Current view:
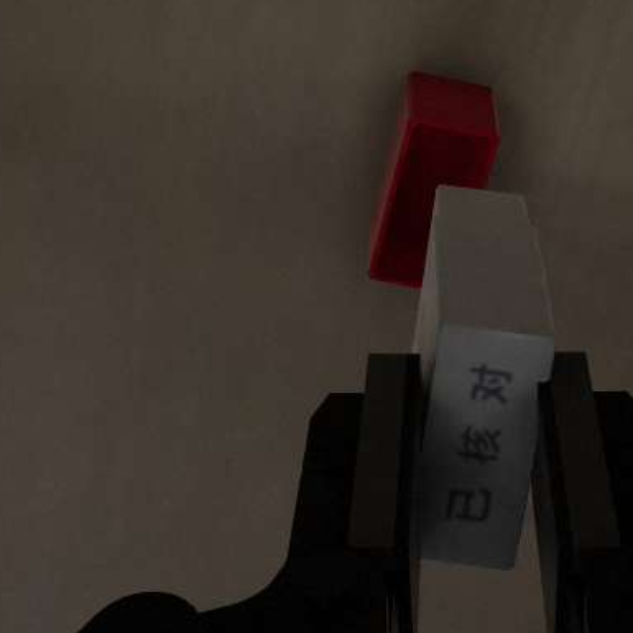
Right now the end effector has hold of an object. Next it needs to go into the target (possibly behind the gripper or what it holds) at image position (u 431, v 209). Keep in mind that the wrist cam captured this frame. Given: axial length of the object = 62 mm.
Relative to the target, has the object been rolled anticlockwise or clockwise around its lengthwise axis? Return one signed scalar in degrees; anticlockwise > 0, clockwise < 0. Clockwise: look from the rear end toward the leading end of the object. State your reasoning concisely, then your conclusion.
Across its leading end, its midline runs from (423, 278) to (508, 290)
Matched to the target, that would run from (423, 274) to (507, 294)
So it's rolled about 6° anticlockwise
=> 6
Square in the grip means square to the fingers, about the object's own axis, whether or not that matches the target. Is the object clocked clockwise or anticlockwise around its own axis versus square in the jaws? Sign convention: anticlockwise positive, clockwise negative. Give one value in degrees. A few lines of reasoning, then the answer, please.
Across its leading end, its midline runs from (423, 278) to (508, 290)
Square in the fingers, that would run from (422, 285) to (509, 283)
So it's rolled about 9° clockwise
=> -9
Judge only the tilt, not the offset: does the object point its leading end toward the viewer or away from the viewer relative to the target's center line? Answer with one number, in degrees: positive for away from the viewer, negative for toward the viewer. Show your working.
Leading end at (465, 284)
50 mm back along its center line: (474, 410)
If it were straight, that would be at (479, 481)
The difference has a component of 64.8 px toward the viewer
At about 5.57 px/mm, that's 64.8 / 5.57 = 11.6 mm
Its rear end leans asin(11.6 / 50) = 13° that way, so its leading end points away from the viewer
=> 13
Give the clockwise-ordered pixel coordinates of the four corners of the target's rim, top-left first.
(413, 121), (495, 138), (448, 291), (372, 276)
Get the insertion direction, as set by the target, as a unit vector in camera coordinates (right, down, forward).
[0.03, -0.52, 0.85]
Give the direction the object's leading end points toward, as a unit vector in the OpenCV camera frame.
[0.05, -0.31, 0.95]
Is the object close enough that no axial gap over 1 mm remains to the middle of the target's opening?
No
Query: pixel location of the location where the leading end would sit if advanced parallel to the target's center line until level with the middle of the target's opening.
(460, 205)
